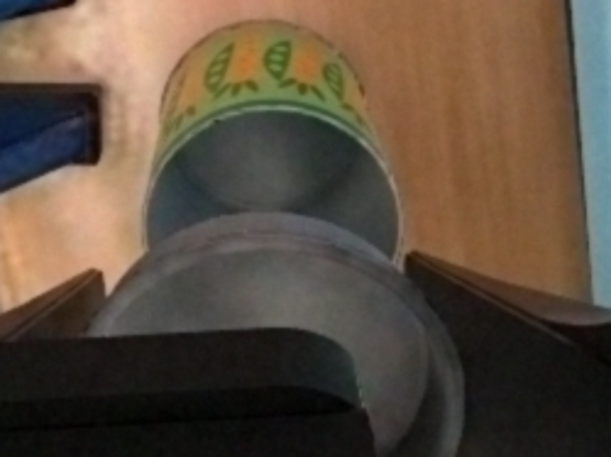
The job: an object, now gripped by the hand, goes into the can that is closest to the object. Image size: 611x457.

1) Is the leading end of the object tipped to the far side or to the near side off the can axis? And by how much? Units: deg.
Near side, 3°
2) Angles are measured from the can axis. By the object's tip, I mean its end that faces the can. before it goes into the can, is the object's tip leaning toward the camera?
yes
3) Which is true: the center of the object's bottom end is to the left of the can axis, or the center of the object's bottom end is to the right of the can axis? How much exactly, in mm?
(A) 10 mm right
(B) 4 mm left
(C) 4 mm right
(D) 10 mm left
B
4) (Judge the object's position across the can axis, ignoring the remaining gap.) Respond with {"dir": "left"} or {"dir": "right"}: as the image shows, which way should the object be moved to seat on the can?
{"dir": "right"}
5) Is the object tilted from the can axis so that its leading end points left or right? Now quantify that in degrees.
Left, 1°
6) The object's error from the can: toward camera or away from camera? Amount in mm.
Toward camera, 7 mm.
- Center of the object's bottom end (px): (261, 360)
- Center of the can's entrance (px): (272, 229)
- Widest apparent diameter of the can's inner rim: 253 px
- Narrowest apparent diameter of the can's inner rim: 227 px
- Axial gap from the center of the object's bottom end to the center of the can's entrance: 45 mm
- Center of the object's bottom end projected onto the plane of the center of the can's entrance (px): (255, 202)
